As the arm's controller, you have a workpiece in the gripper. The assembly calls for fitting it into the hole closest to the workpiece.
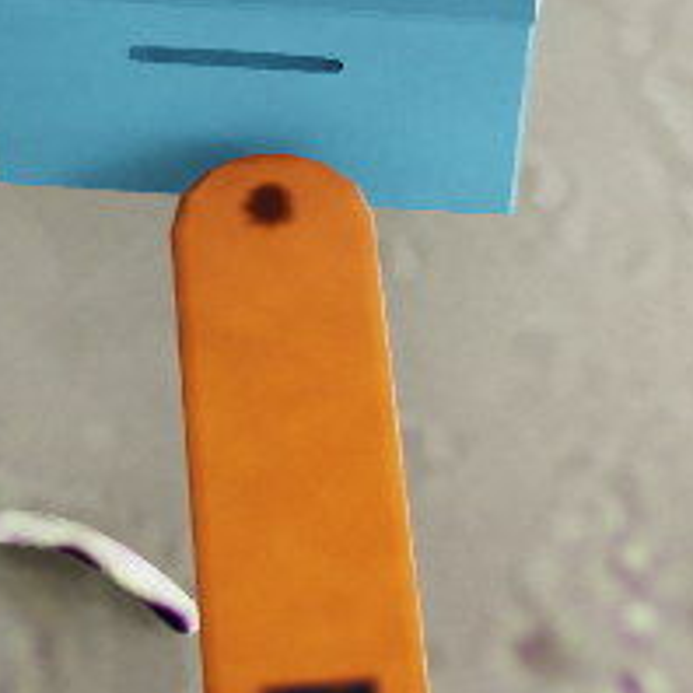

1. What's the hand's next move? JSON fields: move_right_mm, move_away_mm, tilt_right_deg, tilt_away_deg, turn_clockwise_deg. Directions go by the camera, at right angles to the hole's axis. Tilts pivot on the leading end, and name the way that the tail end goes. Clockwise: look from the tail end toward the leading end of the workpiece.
{"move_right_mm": -3.0, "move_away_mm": -8.4, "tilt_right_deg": -9, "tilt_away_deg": -3, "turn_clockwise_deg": 0}
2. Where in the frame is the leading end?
(265, 155)
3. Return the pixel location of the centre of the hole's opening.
(233, 59)
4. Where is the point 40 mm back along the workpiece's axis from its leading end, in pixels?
(312, 650)
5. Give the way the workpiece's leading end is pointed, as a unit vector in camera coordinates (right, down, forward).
[-0.11, -0.88, 0.46]
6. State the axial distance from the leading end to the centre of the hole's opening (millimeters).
1.4 mm
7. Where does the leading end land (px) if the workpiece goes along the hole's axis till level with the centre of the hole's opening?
(266, 140)
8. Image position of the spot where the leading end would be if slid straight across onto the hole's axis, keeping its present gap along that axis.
(231, 73)
